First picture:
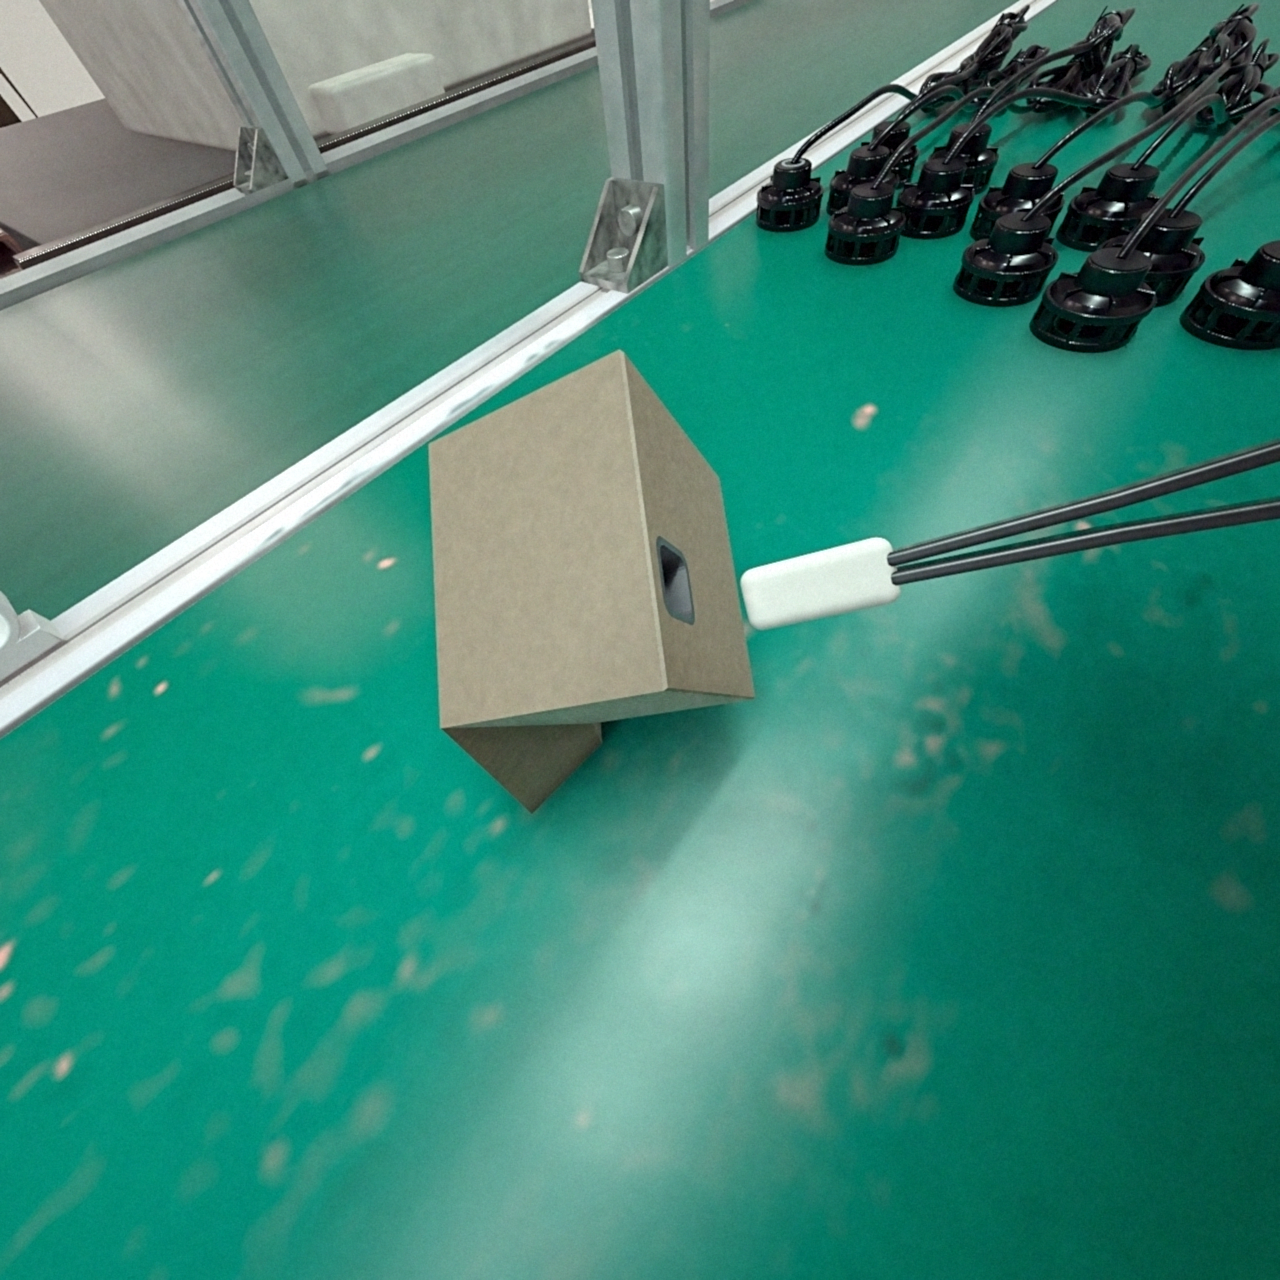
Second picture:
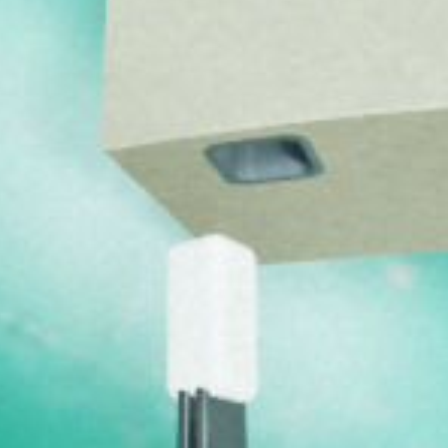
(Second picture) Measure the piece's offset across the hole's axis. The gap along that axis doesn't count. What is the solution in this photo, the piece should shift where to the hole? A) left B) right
B

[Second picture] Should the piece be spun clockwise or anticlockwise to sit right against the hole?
clockwise

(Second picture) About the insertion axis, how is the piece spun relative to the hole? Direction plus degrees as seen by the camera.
CCW 18.2°

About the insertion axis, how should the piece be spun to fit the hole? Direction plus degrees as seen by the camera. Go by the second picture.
CW 18.2°
